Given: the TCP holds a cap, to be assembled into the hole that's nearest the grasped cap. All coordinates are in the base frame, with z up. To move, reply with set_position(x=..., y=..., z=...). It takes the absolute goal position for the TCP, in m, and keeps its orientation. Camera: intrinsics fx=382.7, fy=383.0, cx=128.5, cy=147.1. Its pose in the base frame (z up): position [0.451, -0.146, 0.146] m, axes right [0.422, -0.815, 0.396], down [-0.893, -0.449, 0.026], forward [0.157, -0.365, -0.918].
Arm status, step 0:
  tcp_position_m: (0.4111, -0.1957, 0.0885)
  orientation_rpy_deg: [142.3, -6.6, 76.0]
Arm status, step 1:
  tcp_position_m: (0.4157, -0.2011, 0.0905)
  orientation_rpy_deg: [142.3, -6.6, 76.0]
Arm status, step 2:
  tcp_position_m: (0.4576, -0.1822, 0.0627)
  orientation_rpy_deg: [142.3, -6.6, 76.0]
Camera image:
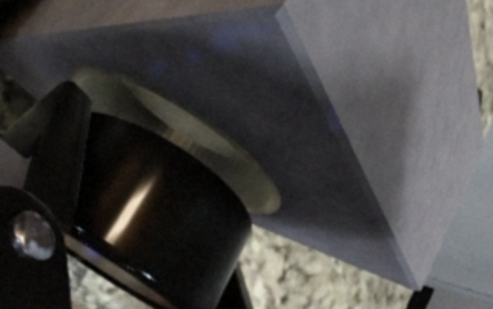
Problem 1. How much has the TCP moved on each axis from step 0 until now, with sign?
(0.0465, 0.0135, -0.0258)
